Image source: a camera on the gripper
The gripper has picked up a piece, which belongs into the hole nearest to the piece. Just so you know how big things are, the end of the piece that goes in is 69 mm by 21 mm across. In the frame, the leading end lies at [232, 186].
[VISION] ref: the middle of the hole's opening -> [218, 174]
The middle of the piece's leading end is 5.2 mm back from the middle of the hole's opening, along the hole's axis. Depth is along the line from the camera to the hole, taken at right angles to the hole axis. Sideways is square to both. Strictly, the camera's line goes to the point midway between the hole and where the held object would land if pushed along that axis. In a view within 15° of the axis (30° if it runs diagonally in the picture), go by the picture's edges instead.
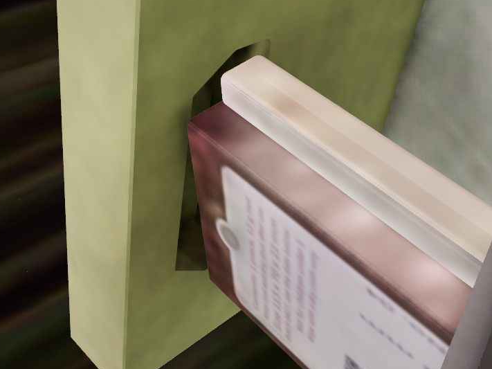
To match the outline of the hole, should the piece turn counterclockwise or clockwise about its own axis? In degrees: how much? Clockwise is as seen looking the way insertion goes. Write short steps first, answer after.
Across its leading end, its midline runs from [197, 209] to [265, 164]
Matched to the hole, that would run from [197, 203] to [265, 170]
So it's rolled about 11° counterclockwise
Answer: clockwise, 11 degrees
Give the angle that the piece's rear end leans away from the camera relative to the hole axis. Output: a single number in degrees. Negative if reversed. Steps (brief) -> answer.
If it were straight, the piece would be seen about 61° from end-on
It's seen about 57° from end-on
Its rear end leans 61 - 57 = 4° closer to the camera, so its leading end points farther from the camera
Answer: -4
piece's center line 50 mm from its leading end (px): [395, 319]
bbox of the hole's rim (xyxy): [176, 39, 268, 270]
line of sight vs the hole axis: 59 degrees
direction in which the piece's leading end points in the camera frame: [-0.69, -0.50, 0.53]
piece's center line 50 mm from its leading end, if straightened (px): [399, 322]
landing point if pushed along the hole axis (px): [217, 174]
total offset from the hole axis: 0.4 mm
